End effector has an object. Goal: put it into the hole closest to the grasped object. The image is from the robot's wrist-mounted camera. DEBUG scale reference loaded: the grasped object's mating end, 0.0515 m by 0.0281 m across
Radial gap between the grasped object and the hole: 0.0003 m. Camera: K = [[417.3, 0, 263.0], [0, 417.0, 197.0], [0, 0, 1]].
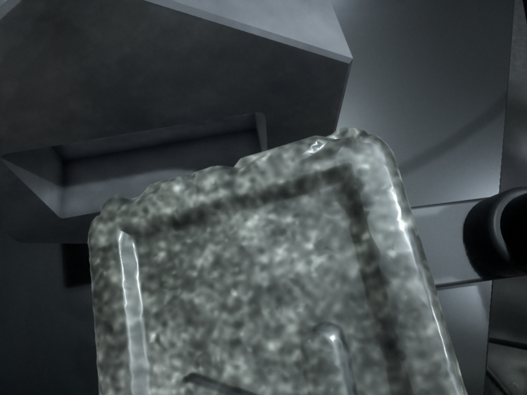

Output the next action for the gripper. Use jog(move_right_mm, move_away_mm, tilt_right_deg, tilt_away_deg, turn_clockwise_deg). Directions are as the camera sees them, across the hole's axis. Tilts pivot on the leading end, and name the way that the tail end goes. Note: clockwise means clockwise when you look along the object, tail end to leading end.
jog(-17.9, 12.7, -1, -9, 17)
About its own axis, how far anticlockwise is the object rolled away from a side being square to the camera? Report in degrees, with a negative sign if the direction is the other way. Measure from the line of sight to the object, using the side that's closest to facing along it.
14
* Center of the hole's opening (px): [152, 170]
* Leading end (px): [244, 179]
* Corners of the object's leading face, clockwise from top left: [95, 193], [354, 111], [363, 168], [172, 223]
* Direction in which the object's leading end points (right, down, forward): [-0.20, -0.93, 0.30]
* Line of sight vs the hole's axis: 58°
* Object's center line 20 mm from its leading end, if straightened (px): [265, 283]
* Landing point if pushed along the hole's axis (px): [233, 126]
